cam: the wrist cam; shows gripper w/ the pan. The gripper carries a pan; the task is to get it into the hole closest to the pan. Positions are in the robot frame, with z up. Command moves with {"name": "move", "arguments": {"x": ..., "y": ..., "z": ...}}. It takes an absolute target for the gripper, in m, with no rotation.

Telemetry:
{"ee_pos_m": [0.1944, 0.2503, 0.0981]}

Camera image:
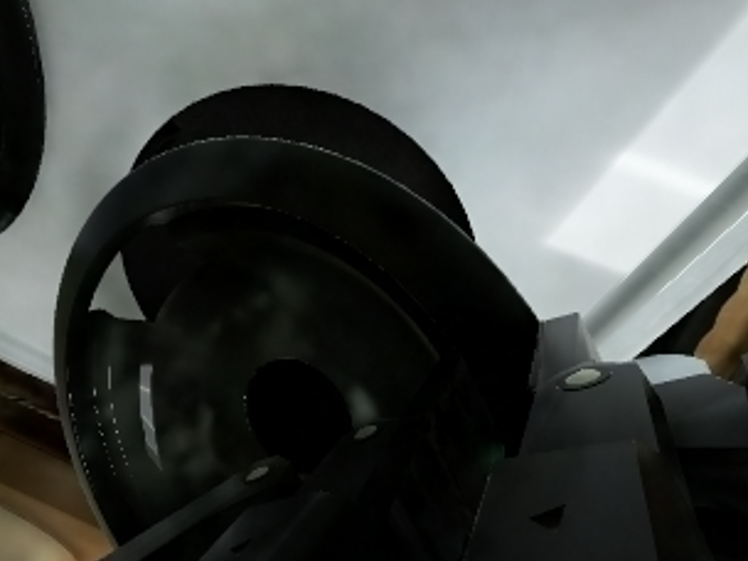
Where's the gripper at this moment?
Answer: [0.1944, 0.2503, 0.0981]
